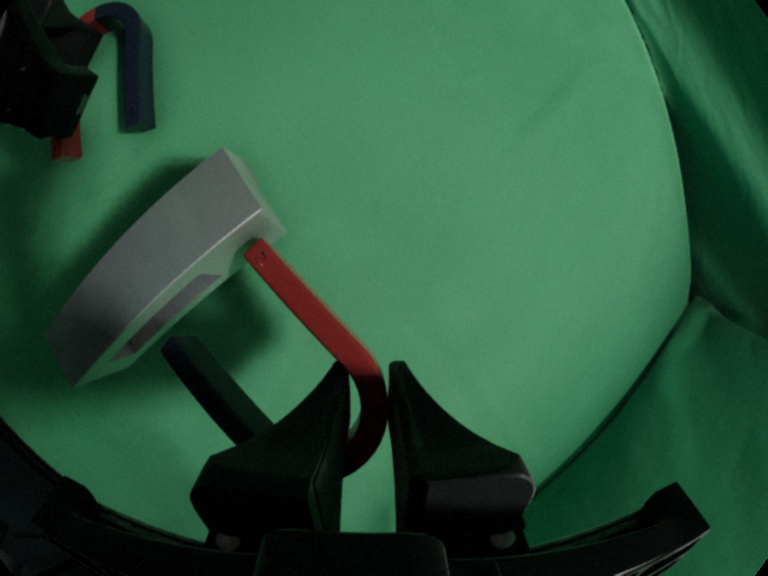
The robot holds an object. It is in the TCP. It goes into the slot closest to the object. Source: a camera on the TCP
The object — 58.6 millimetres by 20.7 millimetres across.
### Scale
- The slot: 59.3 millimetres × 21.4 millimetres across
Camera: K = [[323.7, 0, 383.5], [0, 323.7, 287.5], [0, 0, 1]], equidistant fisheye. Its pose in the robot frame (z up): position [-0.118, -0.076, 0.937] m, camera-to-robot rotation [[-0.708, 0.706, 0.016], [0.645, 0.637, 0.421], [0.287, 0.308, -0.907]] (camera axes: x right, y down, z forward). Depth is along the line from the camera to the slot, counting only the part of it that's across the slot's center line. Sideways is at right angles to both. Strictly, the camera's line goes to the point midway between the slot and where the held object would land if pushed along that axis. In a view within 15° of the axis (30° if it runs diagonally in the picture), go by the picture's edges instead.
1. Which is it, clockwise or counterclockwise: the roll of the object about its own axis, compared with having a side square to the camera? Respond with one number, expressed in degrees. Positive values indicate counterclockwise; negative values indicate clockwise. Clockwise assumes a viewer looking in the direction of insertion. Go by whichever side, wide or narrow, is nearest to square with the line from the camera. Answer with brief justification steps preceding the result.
Across its leading end, its midline runs from (172,348) to (268,243)
Square to the camera, that would run from (160,347) to (273,251)
So it's rolled about 18° counterclockwise
Answer: 18
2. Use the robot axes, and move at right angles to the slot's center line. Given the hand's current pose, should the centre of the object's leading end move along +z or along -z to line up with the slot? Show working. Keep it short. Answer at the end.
Move right ≈ -23.5 mm, along [-0.85, 0.31, -0.43]
Move to the far side ≈ 10.0 mm, along [0.51, 0.23, -0.83]
z: -23.5 × -0.43 + 10.0 × -0.83 = 1.8 mm
Answer: +z
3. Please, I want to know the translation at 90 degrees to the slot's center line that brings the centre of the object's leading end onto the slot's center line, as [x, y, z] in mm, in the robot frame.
[25.0, -5.0, 1.9]
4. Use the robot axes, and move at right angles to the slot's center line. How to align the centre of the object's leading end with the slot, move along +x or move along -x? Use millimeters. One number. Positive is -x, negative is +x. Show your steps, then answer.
Move right ≈ -23.5 mm, along [-0.85, 0.31, -0.43]
Move to the far side ≈ 10.0 mm, along [0.51, 0.23, -0.83]
x: -23.5 × -0.85 + 10.0 × 0.51 = 25.1 mm
Answer: -25.1
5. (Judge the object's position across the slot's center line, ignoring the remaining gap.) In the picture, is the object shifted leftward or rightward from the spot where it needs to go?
It's shifted rightward.
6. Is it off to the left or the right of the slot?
right
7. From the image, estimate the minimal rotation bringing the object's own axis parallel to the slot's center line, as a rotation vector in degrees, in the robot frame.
[-7, 4, -8]
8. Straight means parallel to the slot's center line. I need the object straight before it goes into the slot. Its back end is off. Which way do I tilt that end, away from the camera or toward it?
Away from the camera.
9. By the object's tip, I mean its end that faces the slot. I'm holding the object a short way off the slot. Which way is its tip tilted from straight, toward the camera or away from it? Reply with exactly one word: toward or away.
away
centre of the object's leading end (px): (216,297)
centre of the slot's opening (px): (161,319)
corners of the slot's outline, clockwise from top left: (107,362), (199,273), (222,275), (135,353)
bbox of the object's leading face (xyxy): [157, 236, 276, 350]
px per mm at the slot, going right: 2.4
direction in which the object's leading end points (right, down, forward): [-0.70, -0.71, 0.05]
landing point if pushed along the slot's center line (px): (205,281)
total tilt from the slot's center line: 11°
